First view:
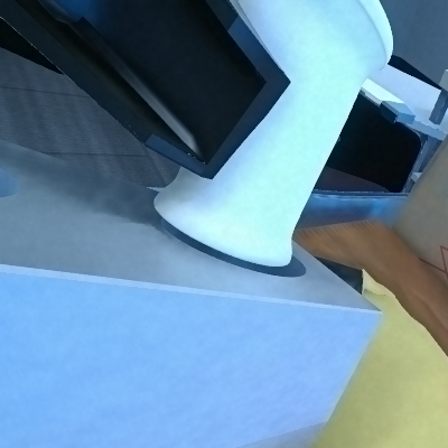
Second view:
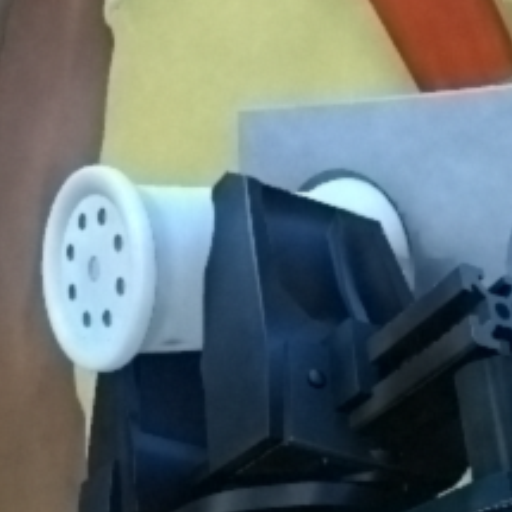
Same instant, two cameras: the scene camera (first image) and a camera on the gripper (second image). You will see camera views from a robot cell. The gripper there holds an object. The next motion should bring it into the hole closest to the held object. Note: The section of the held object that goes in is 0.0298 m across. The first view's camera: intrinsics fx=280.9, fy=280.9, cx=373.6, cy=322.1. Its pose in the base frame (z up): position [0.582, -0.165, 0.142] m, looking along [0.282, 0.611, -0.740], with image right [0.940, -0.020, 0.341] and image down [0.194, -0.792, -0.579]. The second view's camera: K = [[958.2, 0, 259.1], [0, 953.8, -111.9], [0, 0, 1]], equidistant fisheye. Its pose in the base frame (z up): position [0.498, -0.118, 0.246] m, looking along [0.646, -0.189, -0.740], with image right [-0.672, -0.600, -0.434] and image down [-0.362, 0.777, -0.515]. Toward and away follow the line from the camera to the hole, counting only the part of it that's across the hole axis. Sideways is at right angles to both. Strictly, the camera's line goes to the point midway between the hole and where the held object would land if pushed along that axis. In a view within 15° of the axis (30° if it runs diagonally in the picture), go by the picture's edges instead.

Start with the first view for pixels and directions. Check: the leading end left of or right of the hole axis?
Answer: left
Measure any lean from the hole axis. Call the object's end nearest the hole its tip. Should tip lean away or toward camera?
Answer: toward
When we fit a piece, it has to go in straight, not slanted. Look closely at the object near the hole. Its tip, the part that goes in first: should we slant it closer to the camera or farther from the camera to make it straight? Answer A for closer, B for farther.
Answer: A
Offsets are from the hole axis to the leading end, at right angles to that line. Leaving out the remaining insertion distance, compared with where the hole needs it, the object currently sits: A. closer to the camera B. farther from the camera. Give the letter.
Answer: A
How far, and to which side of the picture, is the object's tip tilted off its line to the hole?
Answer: 4° to the left
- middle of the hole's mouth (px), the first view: (242, 245)
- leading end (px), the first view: (230, 232)
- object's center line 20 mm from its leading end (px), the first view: (262, 150)
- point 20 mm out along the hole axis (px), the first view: (267, 165)
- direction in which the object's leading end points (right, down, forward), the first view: [-0.52, 0.79, 0.32]
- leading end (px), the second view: (347, 263)
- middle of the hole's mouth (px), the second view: (341, 262)
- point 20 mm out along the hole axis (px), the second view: (253, 275)
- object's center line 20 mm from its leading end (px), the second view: (253, 267)
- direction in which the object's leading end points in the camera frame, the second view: [0.79, 0.21, 0.57]
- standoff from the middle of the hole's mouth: 2 mm
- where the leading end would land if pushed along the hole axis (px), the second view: (356, 261)
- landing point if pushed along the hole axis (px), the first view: (227, 242)
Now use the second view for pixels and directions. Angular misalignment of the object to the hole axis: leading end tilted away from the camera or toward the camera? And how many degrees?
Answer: 2° toward
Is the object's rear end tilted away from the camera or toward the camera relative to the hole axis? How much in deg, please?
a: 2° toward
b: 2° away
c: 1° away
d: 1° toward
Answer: b
